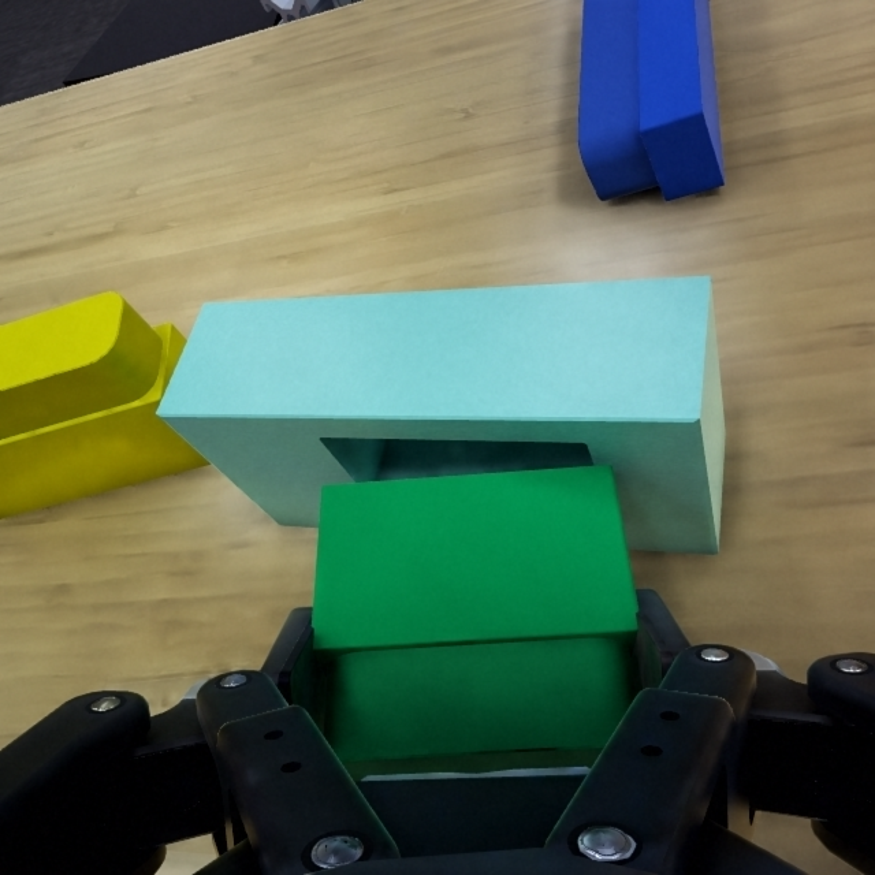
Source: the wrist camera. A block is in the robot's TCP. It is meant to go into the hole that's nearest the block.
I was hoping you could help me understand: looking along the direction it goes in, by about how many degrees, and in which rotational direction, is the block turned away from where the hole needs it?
13° clockwise

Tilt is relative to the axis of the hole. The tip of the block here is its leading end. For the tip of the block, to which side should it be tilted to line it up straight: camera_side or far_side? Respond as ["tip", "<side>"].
["tip", "camera_side"]

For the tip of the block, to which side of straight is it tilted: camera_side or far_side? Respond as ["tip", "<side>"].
["tip", "far_side"]

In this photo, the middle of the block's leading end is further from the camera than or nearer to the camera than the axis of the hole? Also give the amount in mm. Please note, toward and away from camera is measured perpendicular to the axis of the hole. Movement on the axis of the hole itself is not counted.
3.5 mm nearer

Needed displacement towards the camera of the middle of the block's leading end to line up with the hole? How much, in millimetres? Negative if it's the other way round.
-3.5

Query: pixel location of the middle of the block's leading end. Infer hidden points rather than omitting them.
[469, 513]

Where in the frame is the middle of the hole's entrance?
[464, 474]

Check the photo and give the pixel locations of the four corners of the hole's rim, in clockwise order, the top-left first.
[317, 437], [586, 442], [611, 512], [370, 499]

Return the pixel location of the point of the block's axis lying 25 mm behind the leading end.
[475, 612]

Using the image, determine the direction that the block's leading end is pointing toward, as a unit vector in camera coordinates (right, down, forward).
[-0.02, -0.79, 0.61]

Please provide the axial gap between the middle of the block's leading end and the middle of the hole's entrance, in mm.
10.9

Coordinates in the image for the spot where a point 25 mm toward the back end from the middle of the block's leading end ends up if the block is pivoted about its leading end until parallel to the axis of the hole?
[447, 616]

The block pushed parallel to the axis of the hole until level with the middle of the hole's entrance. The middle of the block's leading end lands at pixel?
[478, 471]
